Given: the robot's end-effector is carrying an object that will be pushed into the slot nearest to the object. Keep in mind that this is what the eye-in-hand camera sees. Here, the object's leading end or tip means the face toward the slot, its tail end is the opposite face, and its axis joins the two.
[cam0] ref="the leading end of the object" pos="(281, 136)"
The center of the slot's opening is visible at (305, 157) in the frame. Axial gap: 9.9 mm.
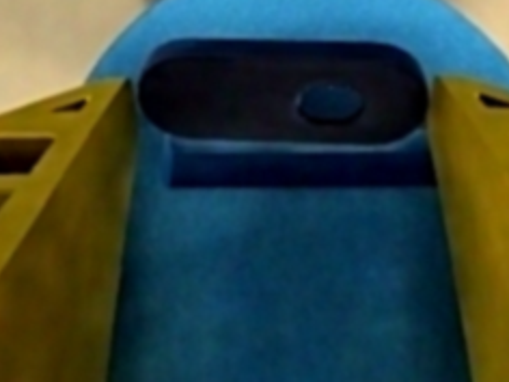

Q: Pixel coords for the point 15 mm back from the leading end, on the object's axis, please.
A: (281, 72)
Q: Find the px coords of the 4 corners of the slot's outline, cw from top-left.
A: (164, 131), (445, 129), (458, 186), (158, 188)
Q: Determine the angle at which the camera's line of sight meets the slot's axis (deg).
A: 19°
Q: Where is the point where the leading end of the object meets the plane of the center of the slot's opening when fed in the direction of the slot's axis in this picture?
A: (281, 156)
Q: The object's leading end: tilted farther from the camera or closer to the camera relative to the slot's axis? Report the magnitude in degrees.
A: Closer, 21°
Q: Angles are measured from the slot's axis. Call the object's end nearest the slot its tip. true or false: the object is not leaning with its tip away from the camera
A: true
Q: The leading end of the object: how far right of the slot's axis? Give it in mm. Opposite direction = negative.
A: -4.7
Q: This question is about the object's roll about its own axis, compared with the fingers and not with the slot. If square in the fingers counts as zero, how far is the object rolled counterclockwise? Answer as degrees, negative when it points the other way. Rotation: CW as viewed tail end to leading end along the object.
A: -1
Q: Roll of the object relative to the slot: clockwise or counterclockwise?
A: Clockwise
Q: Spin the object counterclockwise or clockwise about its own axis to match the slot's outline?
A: Counterclockwise
